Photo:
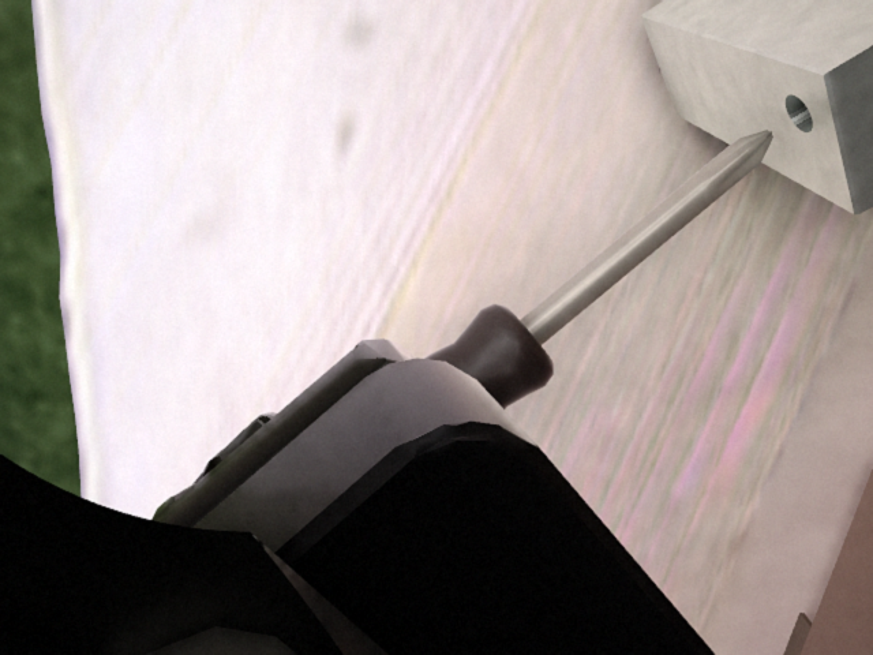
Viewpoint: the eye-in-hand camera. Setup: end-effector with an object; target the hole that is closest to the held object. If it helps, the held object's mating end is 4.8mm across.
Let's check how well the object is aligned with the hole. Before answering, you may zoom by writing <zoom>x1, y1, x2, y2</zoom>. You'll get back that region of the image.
<zoom>503, 0, 873, 370</zoom>
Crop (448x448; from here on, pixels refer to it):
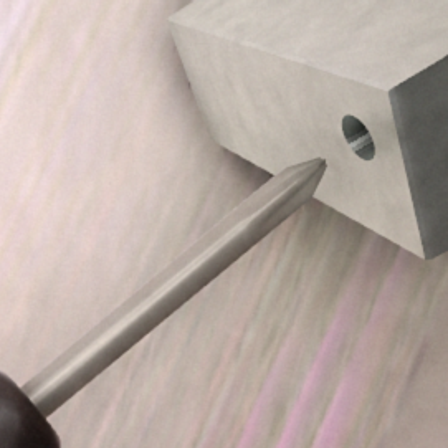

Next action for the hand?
Tilt the object's back end 10° toward the top of the picture and 8° further from the camera, pivoting on its leading end. Shift the object 5 mm nearer to the camera. Then push it straight in.
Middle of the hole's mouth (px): (358, 137)
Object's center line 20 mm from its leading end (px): (193, 270)
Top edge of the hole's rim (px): (344, 115)
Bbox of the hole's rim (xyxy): [341, 114, 374, 160]
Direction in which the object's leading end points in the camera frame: [0.77, -0.64, -0.02]
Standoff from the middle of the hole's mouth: 2 mm
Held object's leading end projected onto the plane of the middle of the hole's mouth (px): (340, 151)
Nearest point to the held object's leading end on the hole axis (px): (340, 148)
